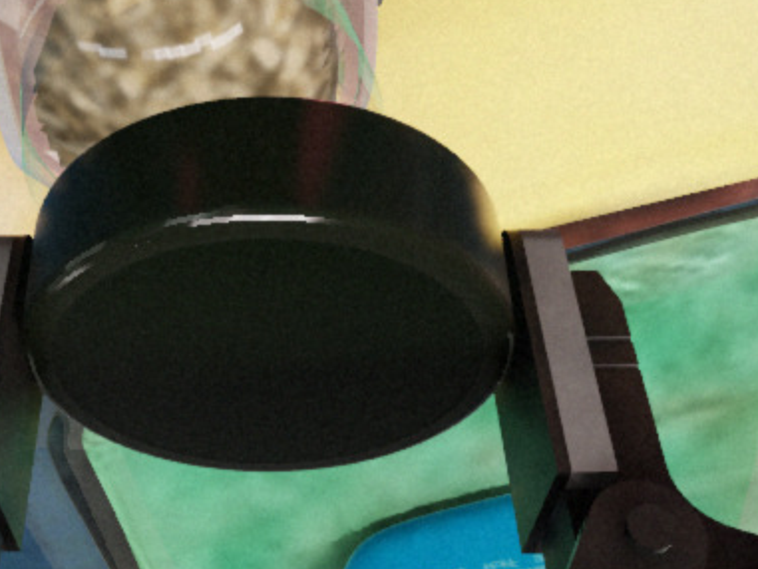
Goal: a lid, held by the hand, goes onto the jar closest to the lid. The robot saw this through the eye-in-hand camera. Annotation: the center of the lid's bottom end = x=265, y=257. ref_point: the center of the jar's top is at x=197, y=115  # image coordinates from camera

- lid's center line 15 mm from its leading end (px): x=265, y=347
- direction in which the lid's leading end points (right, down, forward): [0.03, -0.80, 0.60]
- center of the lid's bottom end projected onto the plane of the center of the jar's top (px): x=221, y=100
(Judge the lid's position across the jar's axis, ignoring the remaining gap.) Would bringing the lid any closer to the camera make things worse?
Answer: Yes
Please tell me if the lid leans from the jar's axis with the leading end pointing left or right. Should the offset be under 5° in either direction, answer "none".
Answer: right
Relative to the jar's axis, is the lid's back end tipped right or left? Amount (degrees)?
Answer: left, 12°
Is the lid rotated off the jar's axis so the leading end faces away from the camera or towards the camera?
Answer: towards
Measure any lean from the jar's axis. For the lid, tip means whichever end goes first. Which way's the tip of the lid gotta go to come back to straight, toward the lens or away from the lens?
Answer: Away
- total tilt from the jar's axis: 15°
